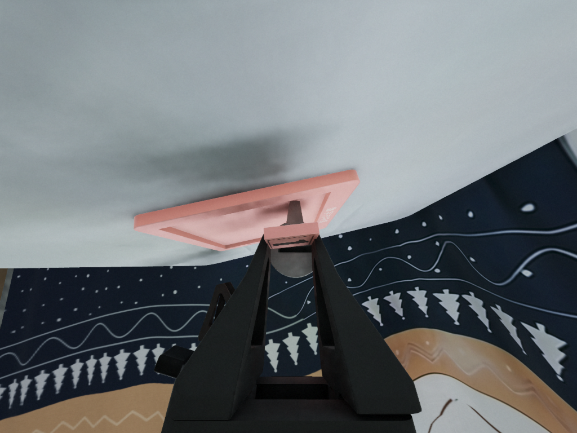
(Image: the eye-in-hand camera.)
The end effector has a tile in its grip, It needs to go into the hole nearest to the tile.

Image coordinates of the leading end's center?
x=291, y=242

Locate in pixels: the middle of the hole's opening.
x=295, y=248

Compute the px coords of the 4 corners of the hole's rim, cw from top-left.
x=278, y=243, x=312, y=243, x=312, y=252, x=277, y=252

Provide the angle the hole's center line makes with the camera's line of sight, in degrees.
6

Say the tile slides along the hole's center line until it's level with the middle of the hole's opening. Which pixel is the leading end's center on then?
x=291, y=248

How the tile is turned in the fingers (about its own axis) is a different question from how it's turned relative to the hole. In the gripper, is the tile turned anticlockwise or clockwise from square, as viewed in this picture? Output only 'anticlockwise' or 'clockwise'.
anticlockwise

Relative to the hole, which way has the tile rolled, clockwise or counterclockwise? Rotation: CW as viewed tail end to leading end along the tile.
Counterclockwise

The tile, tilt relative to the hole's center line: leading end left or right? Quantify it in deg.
1° left

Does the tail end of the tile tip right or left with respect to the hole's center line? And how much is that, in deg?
1° right

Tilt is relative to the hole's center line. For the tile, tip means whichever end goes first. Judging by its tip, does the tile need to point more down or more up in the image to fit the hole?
up

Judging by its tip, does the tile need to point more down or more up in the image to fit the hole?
up

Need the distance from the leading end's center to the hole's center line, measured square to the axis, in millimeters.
3.0
